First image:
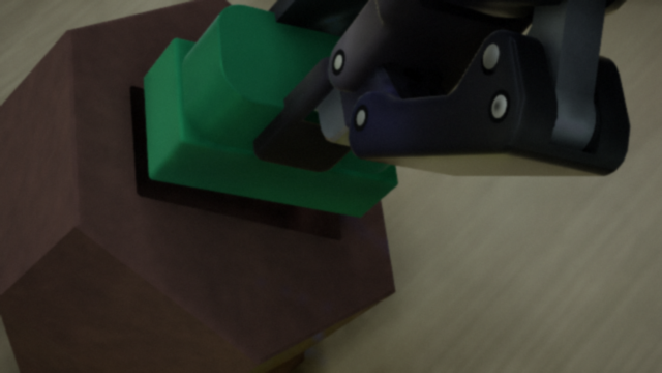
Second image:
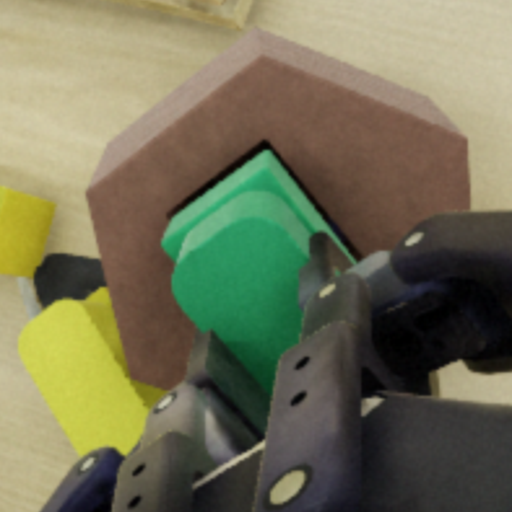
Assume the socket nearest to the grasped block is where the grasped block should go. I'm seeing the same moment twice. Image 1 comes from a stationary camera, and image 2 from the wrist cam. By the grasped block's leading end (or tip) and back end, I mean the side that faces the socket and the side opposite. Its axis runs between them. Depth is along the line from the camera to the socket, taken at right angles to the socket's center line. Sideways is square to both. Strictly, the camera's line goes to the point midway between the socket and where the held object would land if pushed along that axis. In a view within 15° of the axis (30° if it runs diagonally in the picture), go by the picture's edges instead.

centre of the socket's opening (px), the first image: (238, 165)
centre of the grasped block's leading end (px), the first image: (255, 148)
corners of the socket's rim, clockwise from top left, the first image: (129, 84), (327, 139), (342, 241), (136, 195)
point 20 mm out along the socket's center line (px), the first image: (280, 129)
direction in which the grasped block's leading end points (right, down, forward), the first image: [-0.50, 0.47, 0.73]
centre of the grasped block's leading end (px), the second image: (293, 279)
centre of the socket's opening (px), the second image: (291, 266)
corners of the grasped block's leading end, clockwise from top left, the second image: (169, 220), (267, 147), (411, 333), (316, 396)
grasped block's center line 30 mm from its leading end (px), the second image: (294, 328)
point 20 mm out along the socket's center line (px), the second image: (297, 301)
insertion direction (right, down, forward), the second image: [-0.10, -0.34, 0.94]
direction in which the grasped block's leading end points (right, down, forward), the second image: [-0.04, -0.26, 0.97]
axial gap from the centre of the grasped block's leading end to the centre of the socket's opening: 9.1 mm
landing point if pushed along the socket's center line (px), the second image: (290, 264)
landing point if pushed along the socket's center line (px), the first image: (236, 163)
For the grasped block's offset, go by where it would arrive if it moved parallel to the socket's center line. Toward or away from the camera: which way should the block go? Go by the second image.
Away from the camera
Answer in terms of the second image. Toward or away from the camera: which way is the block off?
Toward the camera
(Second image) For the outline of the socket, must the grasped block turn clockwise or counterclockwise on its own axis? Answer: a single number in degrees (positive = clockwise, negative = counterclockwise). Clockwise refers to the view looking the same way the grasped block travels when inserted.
-1
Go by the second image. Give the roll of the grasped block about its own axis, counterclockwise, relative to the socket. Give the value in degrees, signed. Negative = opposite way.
-1
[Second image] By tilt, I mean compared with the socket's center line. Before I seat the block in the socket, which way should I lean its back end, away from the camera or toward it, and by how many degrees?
Away from the camera, by 5 degrees.
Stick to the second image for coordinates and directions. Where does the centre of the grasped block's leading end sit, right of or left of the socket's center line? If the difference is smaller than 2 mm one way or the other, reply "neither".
neither
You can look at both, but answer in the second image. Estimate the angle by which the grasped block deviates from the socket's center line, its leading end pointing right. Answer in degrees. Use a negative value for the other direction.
+3
